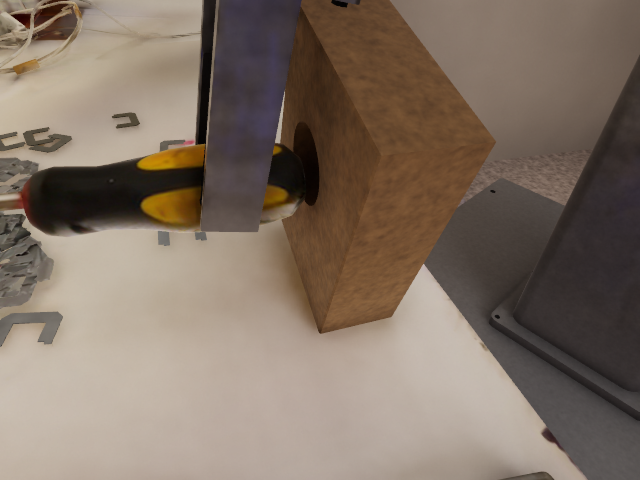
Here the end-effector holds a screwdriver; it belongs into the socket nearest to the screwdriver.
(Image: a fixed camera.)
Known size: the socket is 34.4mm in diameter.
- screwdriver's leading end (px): (302, 178)
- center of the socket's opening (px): (305, 164)
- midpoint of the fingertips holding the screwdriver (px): (223, 193)
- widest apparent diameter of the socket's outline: 85 px
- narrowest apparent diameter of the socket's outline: 24 px
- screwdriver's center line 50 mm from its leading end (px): (173, 191)
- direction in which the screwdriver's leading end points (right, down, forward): [0.97, -0.13, 0.22]
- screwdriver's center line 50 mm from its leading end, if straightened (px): (174, 195)
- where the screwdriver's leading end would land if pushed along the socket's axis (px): (308, 178)
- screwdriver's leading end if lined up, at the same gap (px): (299, 165)

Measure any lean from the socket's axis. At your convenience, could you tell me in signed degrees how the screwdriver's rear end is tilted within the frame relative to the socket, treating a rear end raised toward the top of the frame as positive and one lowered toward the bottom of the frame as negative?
+2°

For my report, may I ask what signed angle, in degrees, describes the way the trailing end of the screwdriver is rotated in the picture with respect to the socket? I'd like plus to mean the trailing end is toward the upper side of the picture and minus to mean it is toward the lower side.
+2°

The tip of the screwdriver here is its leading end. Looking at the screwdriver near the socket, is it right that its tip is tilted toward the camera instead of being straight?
Yes

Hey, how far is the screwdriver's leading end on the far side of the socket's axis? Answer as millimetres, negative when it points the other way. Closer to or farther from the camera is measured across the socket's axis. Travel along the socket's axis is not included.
-2.1
